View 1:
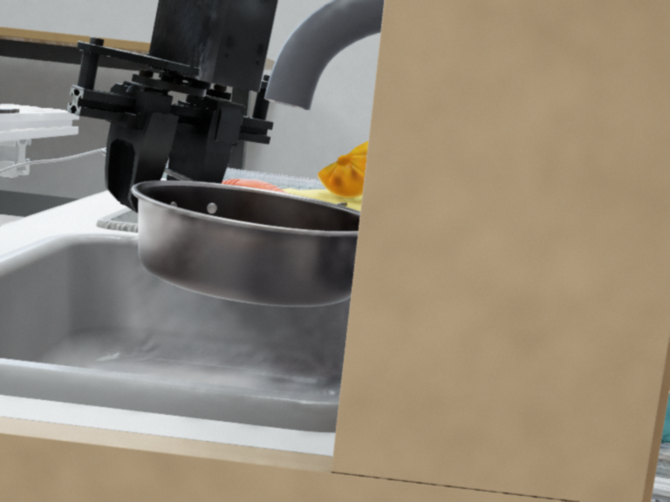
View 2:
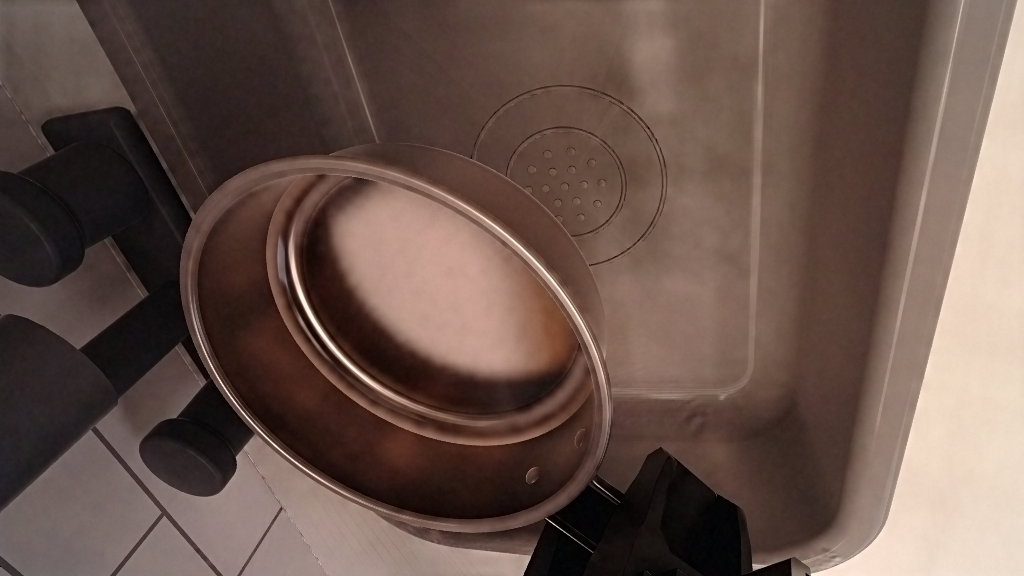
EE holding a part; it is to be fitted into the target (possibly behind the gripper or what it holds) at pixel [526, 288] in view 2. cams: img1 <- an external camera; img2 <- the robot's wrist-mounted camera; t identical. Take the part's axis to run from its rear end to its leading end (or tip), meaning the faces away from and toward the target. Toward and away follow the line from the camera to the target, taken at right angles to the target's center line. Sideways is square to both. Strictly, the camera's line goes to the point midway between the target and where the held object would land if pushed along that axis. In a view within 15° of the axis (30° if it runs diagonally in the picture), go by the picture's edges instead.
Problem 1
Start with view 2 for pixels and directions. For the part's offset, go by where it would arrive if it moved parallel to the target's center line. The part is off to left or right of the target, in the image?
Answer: Left
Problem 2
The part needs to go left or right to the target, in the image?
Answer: Right
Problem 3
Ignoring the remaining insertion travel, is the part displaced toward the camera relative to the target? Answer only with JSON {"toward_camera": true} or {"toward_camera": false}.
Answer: {"toward_camera": false}
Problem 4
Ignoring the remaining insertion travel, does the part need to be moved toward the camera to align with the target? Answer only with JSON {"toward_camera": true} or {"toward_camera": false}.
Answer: {"toward_camera": true}
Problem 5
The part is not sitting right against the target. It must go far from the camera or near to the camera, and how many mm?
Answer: Near to the camera, by 10.7 mm.
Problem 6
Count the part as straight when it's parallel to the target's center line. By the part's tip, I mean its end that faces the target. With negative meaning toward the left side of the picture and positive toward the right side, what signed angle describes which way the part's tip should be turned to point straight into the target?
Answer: -3°
